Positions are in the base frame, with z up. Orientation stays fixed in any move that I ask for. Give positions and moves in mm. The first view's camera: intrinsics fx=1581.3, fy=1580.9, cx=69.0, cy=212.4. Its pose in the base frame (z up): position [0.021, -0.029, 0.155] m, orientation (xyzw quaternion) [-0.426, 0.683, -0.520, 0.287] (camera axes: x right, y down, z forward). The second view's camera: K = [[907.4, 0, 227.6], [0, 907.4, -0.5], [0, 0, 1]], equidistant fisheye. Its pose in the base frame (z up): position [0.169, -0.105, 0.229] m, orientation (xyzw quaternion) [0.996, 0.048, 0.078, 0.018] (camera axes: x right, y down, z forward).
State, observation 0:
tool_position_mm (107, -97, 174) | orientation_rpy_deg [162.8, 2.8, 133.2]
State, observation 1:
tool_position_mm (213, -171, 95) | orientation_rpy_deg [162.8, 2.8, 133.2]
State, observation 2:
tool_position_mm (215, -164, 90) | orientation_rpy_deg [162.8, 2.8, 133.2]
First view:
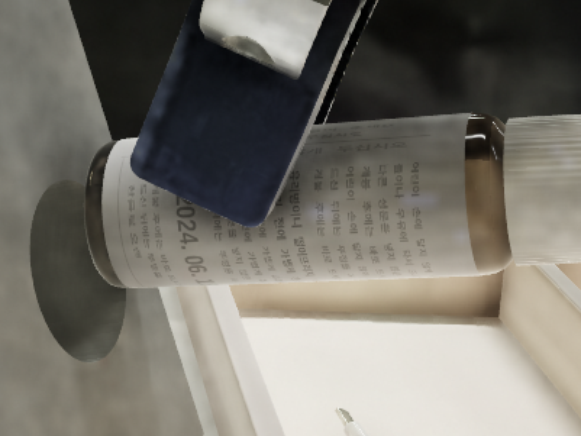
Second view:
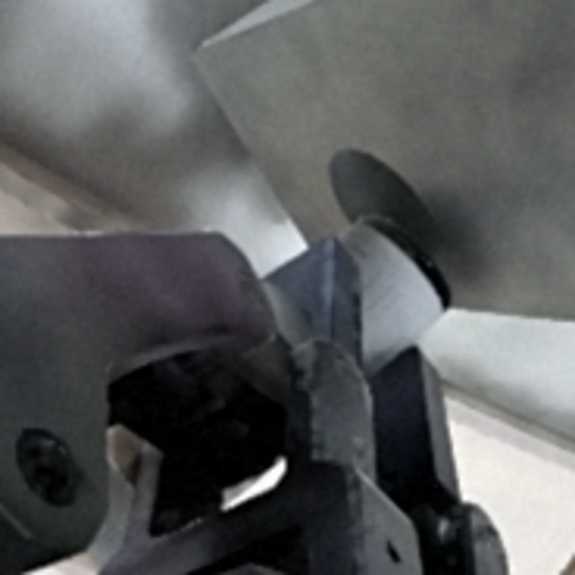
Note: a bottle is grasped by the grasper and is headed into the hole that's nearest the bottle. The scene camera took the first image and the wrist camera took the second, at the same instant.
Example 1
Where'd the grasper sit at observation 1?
(213, -171, 95)
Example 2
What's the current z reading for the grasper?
90
